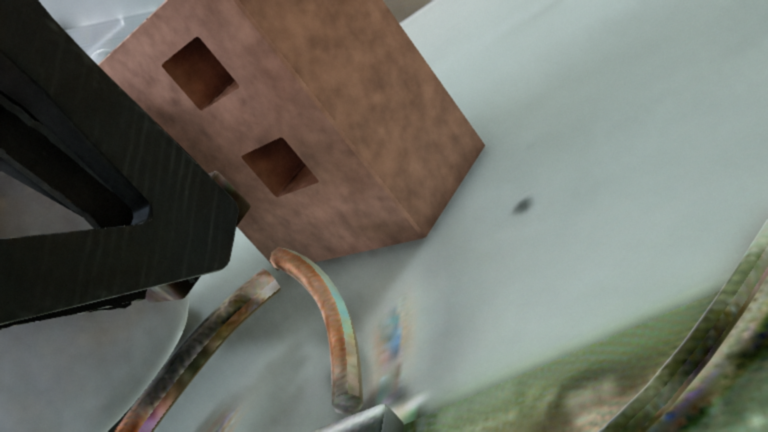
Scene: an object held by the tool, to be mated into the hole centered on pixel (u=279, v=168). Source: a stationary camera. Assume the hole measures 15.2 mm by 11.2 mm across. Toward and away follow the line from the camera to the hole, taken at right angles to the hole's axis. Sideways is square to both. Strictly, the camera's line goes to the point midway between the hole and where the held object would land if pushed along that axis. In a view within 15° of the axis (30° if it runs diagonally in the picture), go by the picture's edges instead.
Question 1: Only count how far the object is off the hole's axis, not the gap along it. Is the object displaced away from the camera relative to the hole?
No
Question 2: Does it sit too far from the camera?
No.
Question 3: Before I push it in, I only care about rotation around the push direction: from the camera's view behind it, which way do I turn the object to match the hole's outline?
Counterclockwise
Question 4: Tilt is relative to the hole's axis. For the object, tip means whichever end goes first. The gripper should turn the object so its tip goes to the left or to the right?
So the tip goes to the right.
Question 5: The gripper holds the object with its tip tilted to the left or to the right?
The tip is tilted to the left.
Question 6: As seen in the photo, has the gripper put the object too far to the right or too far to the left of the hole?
It has put it too far to the left.
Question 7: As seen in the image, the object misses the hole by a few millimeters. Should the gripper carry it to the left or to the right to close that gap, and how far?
To the right, 5.1 mm
